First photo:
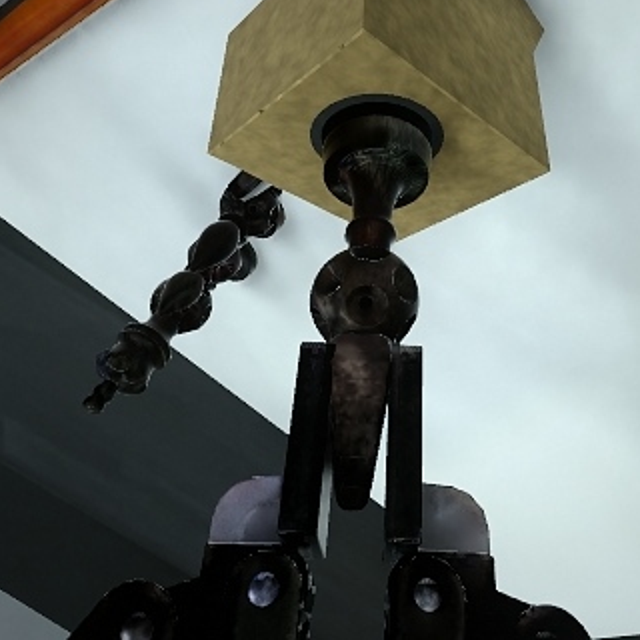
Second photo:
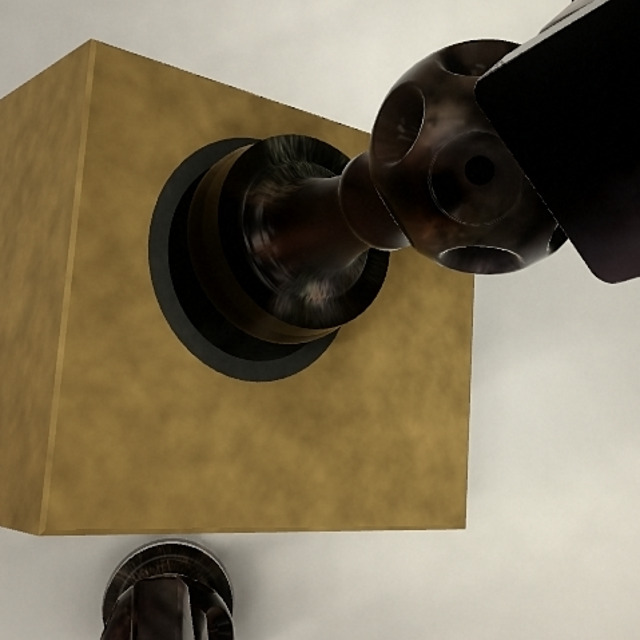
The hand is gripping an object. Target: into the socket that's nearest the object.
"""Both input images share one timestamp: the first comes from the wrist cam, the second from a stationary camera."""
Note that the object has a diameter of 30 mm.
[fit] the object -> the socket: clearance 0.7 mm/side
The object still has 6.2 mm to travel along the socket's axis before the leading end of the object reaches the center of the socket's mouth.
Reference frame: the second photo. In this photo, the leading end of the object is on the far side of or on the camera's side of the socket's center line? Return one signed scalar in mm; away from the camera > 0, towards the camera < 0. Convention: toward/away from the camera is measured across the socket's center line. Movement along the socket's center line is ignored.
-0.5

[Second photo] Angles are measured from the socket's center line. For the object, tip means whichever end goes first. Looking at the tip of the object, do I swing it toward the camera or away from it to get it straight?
Toward

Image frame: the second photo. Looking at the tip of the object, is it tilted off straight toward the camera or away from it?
Away

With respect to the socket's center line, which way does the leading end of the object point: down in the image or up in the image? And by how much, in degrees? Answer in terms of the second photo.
down, 7°
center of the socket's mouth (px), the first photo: [376, 139]
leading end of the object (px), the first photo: [377, 153]
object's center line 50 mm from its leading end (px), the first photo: [369, 312]
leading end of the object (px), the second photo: [278, 245]
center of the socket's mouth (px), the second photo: [259, 259]
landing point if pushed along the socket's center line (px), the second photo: [254, 250]
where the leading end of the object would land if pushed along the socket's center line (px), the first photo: [377, 135]
